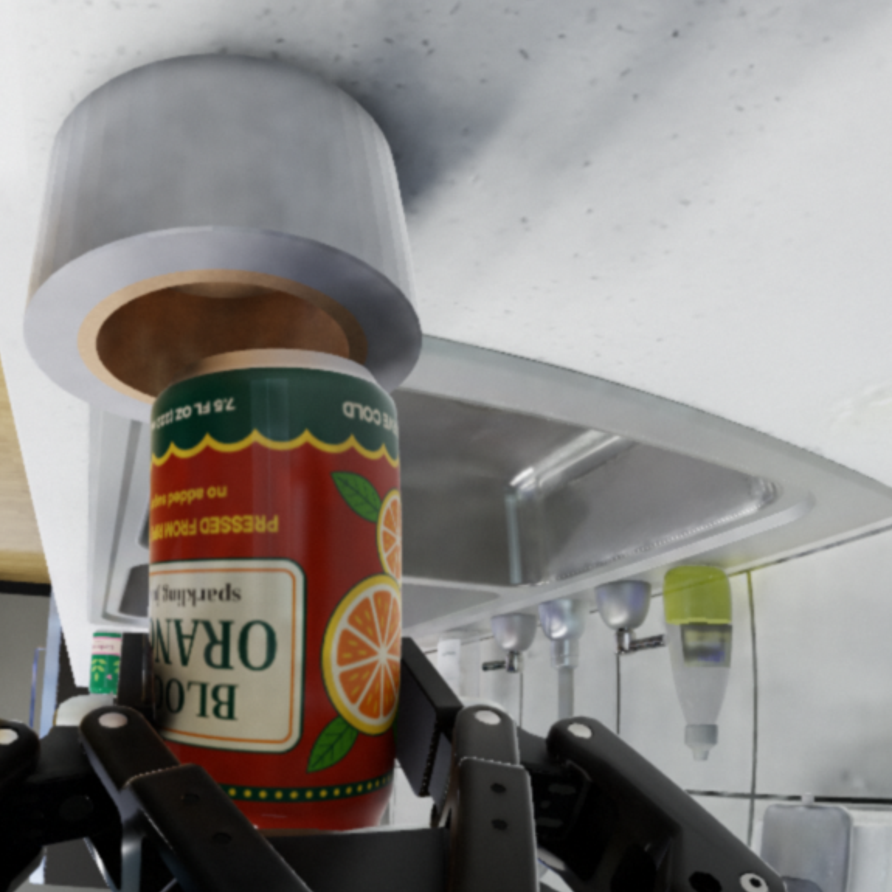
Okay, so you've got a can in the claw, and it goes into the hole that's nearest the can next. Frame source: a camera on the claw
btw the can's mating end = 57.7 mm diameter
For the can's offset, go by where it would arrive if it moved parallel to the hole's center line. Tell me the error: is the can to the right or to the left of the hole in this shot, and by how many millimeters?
To the right, 12 millimeters
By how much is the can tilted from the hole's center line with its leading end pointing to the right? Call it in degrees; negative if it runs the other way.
-1
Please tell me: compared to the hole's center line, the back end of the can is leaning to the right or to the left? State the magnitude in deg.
Right, 1°
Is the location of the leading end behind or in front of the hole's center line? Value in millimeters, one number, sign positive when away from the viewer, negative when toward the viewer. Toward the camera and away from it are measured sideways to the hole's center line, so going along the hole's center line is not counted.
-5
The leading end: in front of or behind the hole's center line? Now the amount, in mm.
In front, 5 mm
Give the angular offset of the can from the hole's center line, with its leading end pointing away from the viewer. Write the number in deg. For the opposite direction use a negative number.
-10
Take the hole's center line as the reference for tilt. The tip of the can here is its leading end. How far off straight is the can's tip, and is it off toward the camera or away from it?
10°, toward the camera
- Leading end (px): (272, 382)
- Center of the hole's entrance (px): (222, 354)
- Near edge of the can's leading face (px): (277, 345)
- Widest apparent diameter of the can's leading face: 207 px
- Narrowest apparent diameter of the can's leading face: 65 px
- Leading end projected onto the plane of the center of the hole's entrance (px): (271, 345)
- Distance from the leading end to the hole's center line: 13 mm
